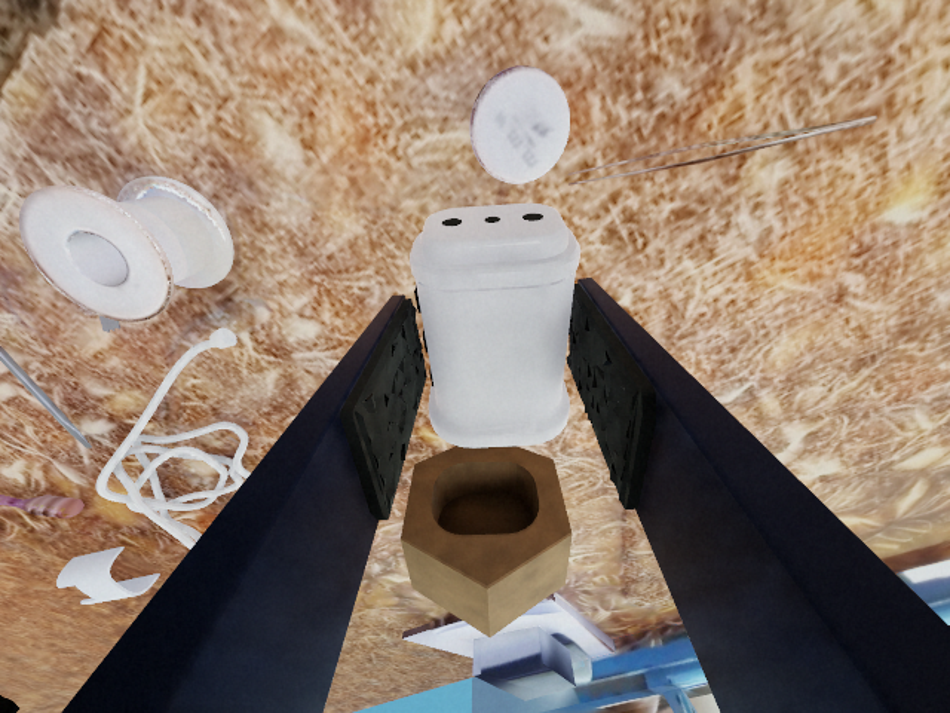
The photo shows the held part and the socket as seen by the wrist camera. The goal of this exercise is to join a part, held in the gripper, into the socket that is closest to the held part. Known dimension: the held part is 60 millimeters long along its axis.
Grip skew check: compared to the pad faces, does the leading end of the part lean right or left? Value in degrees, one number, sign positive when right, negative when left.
-3
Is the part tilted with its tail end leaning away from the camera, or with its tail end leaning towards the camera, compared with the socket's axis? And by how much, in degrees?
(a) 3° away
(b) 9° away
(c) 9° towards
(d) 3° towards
c
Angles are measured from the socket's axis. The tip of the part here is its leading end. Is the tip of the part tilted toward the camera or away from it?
away
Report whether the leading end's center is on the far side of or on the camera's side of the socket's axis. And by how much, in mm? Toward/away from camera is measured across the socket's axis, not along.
Camera's side, 14 mm
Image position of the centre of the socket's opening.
[484, 494]
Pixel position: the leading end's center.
[498, 404]
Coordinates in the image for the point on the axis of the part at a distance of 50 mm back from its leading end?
[493, 260]
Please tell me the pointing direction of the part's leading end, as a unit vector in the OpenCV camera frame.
[0.06, 0.77, 0.64]
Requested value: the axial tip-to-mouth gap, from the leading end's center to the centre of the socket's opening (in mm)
61 mm
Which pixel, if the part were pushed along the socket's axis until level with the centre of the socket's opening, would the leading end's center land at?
[500, 522]
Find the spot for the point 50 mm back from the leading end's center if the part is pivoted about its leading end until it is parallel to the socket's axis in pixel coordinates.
[495, 248]
